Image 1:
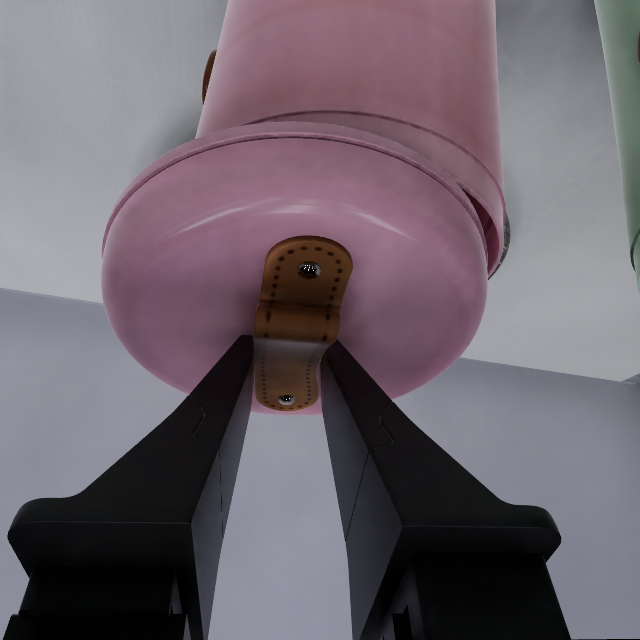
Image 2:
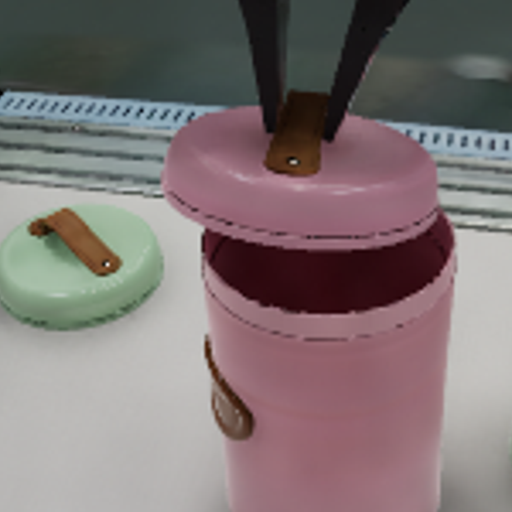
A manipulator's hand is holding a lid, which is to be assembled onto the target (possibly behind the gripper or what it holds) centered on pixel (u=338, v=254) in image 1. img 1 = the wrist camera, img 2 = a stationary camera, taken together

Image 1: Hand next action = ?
Tilt the lid's back end 5.3° to the left and 12.7° away from the viewer, pivoting on its leading end. Move the lid 0.0122 m to the right and 0.0074 m away from the viewer. Then slide it straight on.
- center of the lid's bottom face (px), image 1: (297,279)
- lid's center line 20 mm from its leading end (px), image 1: (296,333)
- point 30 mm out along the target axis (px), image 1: (330,338)
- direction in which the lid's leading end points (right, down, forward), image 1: [-0.01, -0.81, 0.58]
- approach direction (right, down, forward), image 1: [0.09, -0.91, 0.40]
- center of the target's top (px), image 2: (328,234)
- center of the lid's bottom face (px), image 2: (299,192)
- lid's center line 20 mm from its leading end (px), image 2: (304,145)
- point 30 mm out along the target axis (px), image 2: (328,171)
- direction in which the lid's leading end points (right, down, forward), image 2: [-0.16, 0.91, 0.37]
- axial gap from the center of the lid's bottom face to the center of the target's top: 0.0147 m
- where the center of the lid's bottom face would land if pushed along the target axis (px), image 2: (300,223)
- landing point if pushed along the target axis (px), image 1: (302,238)
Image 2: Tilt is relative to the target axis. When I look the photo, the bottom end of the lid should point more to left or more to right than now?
right
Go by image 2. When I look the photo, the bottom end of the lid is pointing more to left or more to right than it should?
left
